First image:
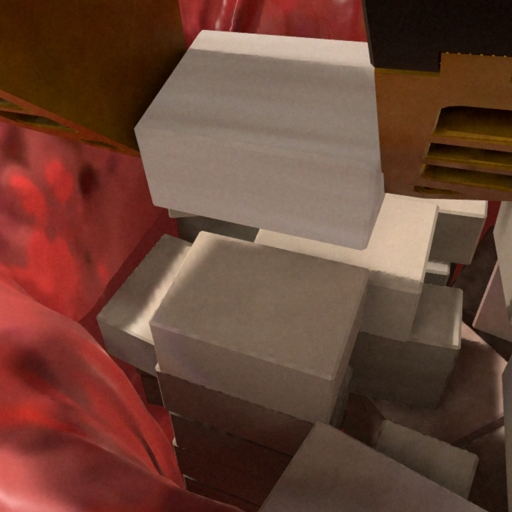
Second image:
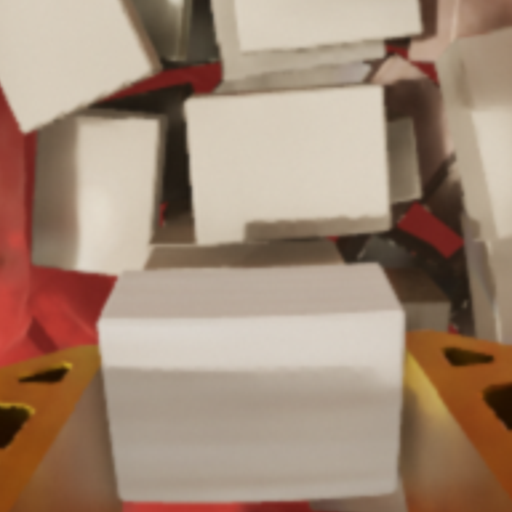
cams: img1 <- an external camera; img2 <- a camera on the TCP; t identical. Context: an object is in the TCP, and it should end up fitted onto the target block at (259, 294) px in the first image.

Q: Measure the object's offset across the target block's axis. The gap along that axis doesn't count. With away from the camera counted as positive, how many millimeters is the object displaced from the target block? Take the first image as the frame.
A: 7 mm

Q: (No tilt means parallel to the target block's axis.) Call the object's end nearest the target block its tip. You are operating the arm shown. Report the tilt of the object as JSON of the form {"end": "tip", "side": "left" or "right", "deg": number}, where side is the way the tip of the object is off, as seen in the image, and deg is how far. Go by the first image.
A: {"end": "tip", "side": "right", "deg": 2.1}

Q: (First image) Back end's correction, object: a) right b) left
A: a

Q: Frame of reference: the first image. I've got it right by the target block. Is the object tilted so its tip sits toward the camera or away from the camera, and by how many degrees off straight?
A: Tip away from the camera, 3.8°

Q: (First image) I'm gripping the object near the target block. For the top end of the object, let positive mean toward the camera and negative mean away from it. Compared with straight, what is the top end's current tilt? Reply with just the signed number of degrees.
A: 3.8

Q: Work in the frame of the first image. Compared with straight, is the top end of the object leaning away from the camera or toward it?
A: Toward

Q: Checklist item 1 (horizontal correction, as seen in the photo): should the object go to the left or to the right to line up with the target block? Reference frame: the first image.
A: Left

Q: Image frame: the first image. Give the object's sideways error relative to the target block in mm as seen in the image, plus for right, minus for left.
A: +3 mm

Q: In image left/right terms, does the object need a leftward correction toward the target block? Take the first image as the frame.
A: Yes
